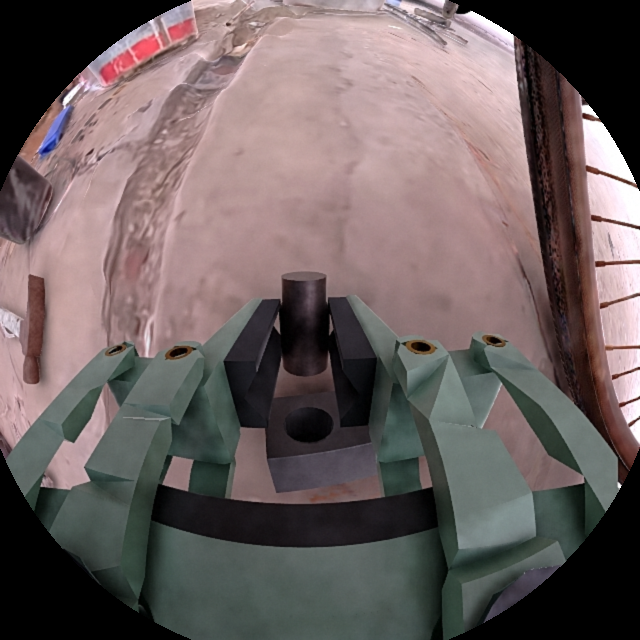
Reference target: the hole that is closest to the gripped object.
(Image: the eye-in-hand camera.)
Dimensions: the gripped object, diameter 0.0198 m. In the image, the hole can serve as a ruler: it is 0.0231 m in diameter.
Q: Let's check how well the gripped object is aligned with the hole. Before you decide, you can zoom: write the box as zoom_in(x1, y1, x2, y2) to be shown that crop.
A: zoom_in(130, 250, 390, 510)
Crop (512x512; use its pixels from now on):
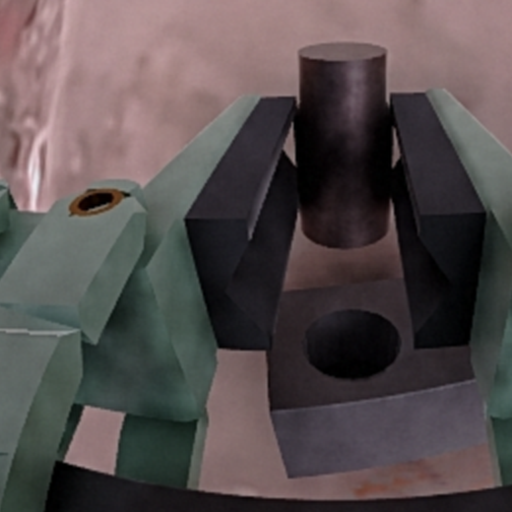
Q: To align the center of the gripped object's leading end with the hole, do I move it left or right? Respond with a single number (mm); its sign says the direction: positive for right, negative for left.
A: +0.3
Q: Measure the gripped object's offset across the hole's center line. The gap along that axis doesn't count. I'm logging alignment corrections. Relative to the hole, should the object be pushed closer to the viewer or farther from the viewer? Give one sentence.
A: It should be pushed closer to the viewer.
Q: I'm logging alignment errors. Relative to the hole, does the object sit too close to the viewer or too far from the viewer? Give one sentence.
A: It sits too far from the viewer.
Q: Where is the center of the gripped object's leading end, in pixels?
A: (345,222)
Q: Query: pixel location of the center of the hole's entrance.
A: (351,341)
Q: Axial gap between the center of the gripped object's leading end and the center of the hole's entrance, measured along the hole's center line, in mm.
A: 27.5 mm
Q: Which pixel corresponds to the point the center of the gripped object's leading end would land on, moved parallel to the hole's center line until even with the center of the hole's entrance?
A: (348,314)
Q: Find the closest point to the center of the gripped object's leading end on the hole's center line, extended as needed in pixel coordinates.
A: (348,247)
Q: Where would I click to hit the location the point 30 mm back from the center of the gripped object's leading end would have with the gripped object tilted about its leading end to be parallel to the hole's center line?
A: (342,90)
